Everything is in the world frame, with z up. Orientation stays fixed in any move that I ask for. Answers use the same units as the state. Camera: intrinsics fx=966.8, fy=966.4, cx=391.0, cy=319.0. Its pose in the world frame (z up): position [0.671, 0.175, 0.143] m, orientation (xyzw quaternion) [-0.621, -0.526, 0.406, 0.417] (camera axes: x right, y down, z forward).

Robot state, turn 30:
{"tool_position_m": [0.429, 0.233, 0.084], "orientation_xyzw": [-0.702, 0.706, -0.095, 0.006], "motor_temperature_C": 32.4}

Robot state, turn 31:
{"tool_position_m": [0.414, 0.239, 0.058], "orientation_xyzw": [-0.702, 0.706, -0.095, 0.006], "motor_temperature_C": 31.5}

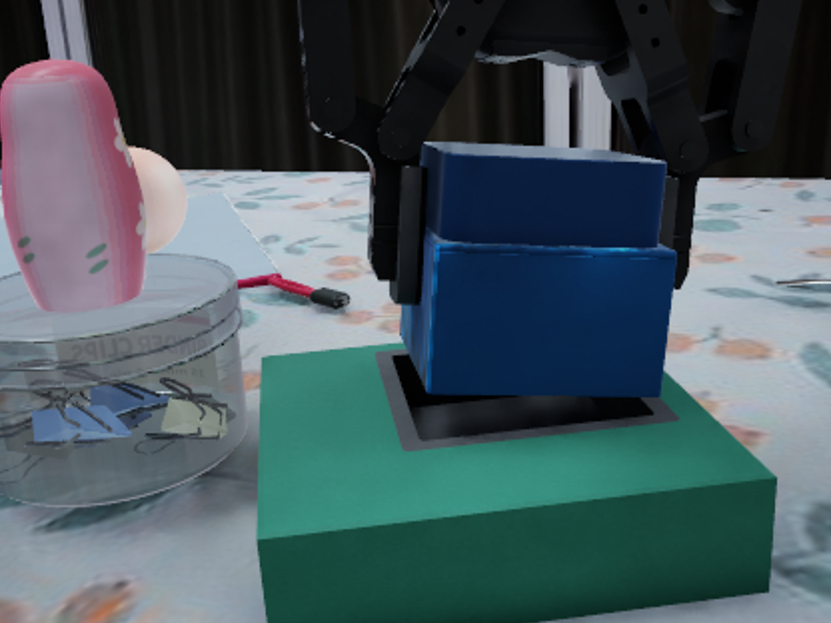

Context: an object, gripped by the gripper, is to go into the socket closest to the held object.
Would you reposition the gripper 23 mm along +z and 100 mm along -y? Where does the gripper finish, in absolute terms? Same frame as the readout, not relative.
[0.414, 0.139, 0.081]
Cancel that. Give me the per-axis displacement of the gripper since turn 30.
[-0.015, 0.006, -0.026]
